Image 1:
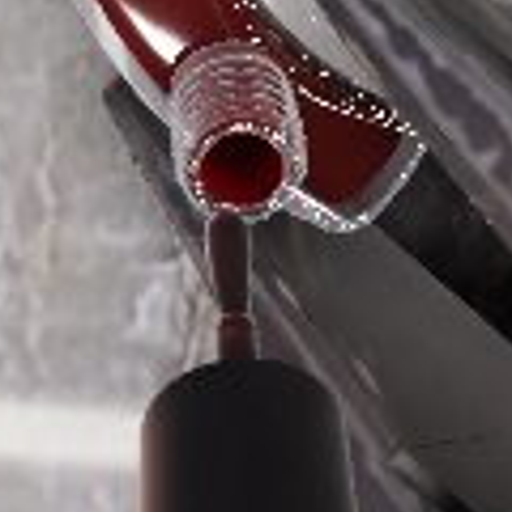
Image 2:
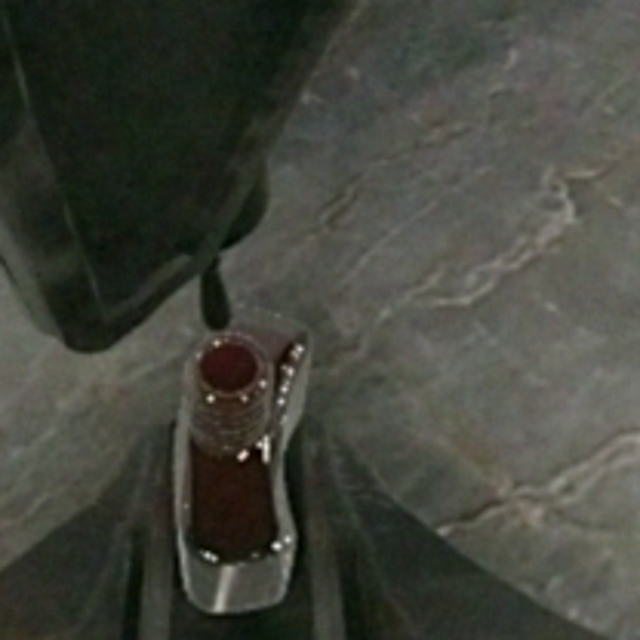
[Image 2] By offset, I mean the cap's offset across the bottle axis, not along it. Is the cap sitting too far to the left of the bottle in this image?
Yes
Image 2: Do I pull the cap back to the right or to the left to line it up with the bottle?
right
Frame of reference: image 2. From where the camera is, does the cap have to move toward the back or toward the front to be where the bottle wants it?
front
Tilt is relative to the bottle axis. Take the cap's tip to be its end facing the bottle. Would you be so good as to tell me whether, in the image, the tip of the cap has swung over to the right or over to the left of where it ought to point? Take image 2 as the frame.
It has swung 4.0° over to the right.
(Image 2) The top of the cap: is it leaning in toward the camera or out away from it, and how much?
In toward the camera, 3.5 degrees
